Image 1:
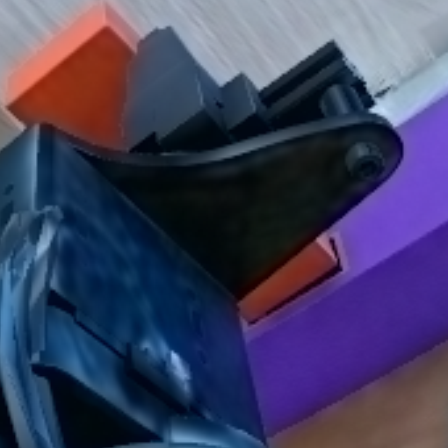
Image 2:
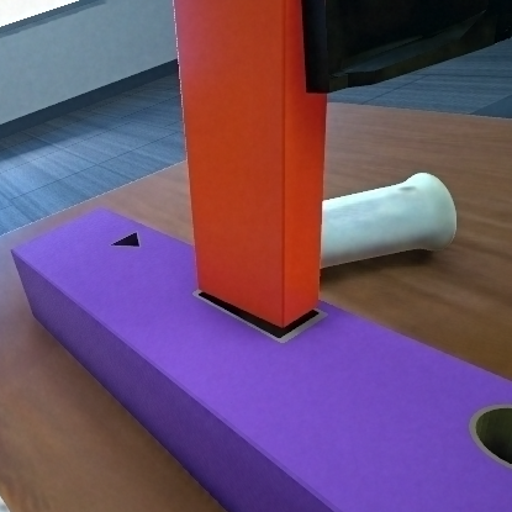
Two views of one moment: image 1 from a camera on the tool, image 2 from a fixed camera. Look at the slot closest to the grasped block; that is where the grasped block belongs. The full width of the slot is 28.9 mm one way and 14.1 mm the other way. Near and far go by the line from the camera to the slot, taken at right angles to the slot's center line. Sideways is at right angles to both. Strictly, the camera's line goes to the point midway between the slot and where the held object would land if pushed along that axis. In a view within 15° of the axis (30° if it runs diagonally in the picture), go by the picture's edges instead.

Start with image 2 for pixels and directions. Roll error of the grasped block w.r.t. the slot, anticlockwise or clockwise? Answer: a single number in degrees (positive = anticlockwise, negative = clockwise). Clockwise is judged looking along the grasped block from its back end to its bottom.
3
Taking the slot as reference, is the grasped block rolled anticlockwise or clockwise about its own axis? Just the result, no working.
Anticlockwise
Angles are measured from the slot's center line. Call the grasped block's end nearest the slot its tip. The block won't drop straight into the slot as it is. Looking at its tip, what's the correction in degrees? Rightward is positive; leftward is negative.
+3°
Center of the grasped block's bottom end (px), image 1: [287, 277]
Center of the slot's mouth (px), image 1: [291, 281]
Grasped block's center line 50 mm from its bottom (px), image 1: [165, 159]
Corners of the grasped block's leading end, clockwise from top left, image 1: [239, 289], [325, 231], [339, 264], [248, 324]
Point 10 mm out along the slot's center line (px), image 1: [269, 258]
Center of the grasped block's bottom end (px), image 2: [254, 297]
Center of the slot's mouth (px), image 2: [254, 302]
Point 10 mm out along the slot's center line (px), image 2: [251, 272]
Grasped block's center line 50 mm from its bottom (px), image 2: [248, 110]
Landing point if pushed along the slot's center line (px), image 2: [254, 302]
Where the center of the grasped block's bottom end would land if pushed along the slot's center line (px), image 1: [291, 281]
